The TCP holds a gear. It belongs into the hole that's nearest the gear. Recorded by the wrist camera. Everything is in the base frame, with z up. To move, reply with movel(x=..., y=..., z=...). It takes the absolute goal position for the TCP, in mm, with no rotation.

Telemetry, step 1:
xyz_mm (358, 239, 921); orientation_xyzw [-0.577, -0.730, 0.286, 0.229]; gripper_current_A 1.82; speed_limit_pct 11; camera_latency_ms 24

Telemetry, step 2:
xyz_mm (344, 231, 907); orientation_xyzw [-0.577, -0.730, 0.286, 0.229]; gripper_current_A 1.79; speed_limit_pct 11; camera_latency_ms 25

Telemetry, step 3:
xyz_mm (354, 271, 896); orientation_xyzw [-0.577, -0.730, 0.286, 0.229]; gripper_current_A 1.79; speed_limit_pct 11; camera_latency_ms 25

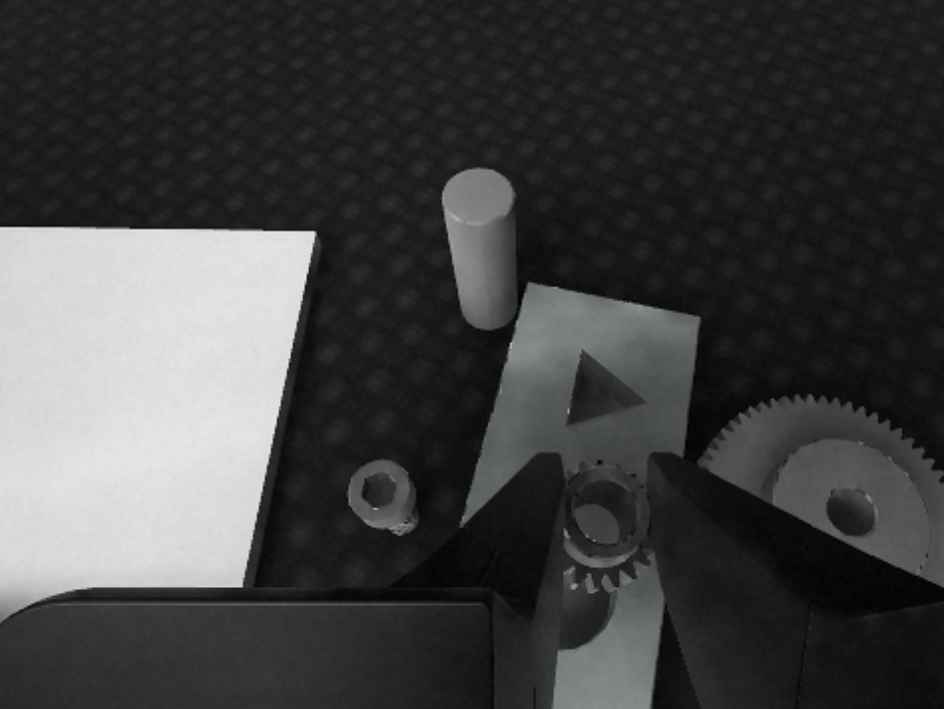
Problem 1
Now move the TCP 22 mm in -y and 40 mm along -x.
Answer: movel(x=314, y=249, z=896)
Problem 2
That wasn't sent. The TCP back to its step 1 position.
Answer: movel(x=358, y=239, z=921)
